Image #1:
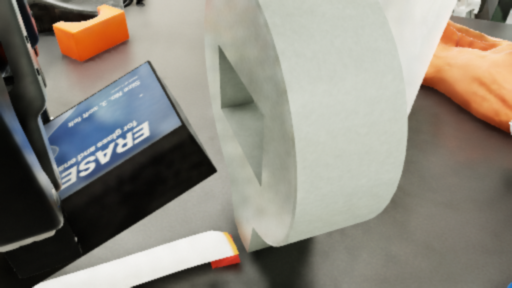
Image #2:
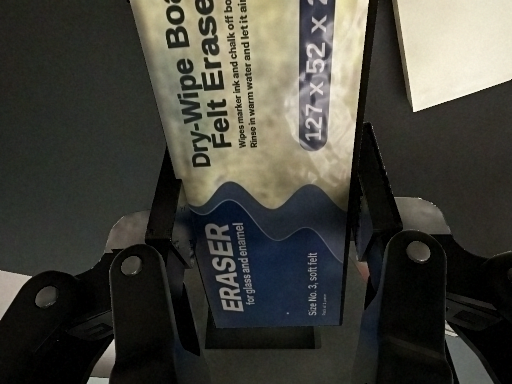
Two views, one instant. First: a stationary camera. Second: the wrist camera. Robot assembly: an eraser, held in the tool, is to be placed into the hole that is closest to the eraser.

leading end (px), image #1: [182, 112]
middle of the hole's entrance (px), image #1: [238, 111]
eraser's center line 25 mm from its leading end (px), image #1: [130, 144]
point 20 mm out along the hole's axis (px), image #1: [191, 120]
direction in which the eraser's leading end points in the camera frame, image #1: [0.84, -0.53, 0.07]
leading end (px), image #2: [277, 297]
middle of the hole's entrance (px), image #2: [260, 309]
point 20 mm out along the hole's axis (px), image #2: [261, 298]
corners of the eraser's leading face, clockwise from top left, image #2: [223, 272], [331, 269], [344, 327], [214, 329]
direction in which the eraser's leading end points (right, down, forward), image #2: [0.08, 0.83, 0.56]
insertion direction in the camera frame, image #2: [-0.01, 0.56, 0.83]
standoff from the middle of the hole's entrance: 23 mm
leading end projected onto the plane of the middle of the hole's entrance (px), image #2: [274, 309]
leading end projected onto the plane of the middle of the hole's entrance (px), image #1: [233, 103]
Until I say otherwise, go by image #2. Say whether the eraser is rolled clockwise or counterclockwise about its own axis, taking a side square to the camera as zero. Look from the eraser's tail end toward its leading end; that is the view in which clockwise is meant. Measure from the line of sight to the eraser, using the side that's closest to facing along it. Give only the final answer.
clockwise
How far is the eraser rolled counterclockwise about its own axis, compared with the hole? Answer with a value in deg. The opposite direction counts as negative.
-0.9
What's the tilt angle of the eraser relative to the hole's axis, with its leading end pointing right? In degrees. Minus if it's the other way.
+5.1
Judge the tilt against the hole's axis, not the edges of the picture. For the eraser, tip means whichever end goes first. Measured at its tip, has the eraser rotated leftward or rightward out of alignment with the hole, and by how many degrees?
Rightward, 5.1°
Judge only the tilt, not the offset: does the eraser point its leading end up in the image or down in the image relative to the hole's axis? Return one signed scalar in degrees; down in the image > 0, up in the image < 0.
+22.0
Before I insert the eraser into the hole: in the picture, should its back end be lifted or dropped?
Dropped
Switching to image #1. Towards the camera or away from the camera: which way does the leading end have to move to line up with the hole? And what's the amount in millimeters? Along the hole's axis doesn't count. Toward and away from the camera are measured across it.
5 mm towards
